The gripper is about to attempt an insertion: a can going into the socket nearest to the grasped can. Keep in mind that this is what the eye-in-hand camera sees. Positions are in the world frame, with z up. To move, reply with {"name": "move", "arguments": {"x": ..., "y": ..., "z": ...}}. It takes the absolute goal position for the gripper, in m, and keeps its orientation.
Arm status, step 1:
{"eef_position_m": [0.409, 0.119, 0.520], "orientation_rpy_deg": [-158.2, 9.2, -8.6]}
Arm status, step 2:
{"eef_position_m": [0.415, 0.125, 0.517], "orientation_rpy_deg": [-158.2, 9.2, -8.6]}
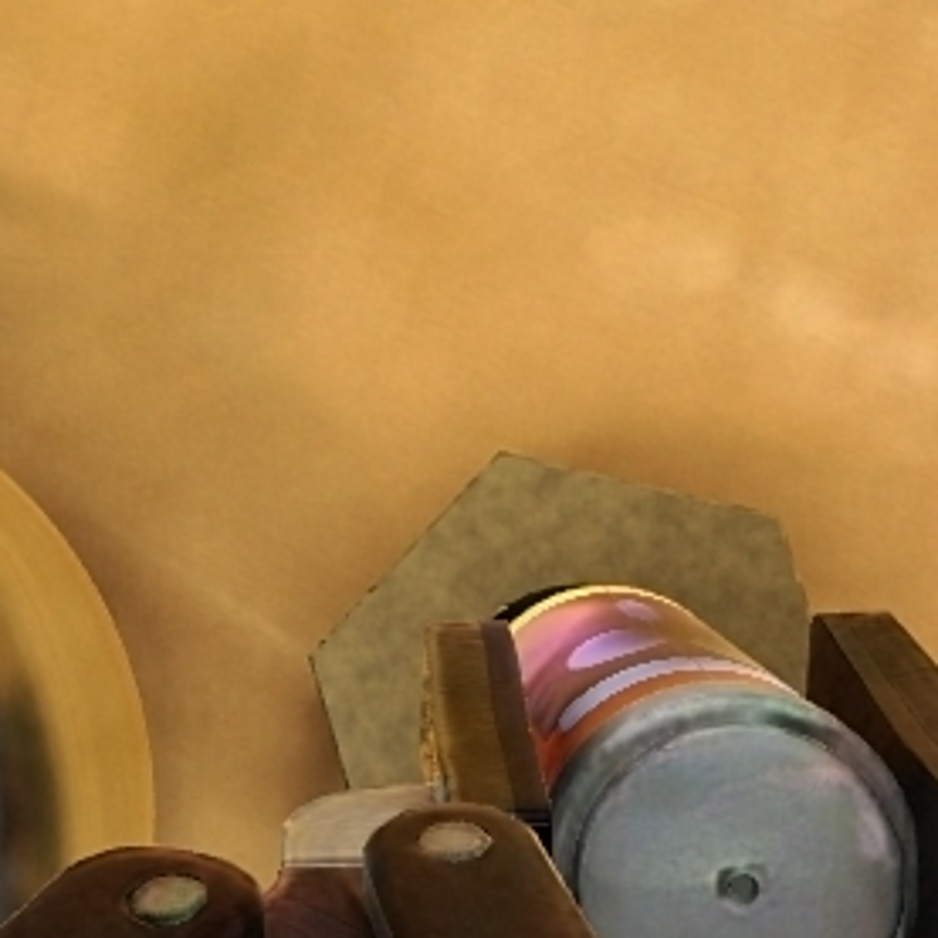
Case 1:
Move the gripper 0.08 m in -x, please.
{"name": "move", "arguments": {"x": 0.335, "y": 0.125, "z": 0.517}}
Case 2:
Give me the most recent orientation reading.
[-158.2, 9.2, -8.6]
